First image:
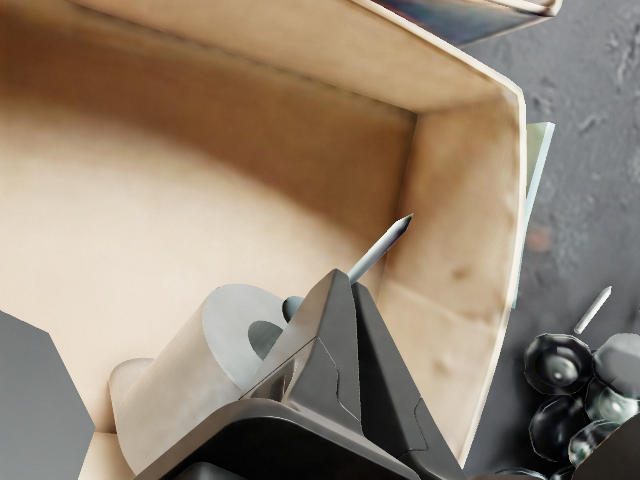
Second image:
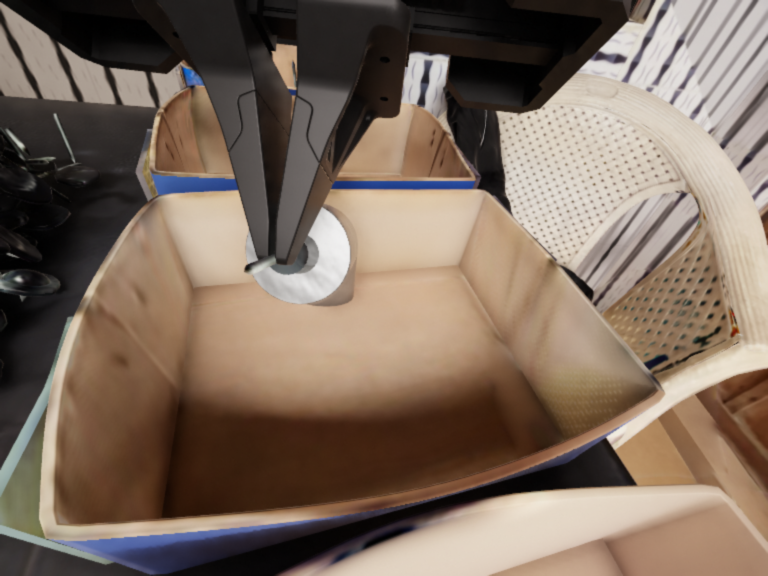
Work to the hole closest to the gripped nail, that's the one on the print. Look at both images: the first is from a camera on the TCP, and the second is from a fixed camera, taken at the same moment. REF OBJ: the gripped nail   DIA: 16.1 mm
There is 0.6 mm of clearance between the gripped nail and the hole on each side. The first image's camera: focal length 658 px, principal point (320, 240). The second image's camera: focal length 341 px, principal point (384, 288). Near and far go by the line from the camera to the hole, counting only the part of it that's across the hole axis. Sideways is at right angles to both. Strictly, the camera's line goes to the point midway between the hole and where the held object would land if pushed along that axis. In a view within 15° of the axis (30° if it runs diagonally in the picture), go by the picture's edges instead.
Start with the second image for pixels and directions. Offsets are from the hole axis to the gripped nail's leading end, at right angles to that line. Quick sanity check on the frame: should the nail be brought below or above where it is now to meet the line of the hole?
Below
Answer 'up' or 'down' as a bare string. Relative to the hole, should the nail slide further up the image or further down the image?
down
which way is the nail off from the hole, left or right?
left
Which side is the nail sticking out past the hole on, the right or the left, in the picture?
left
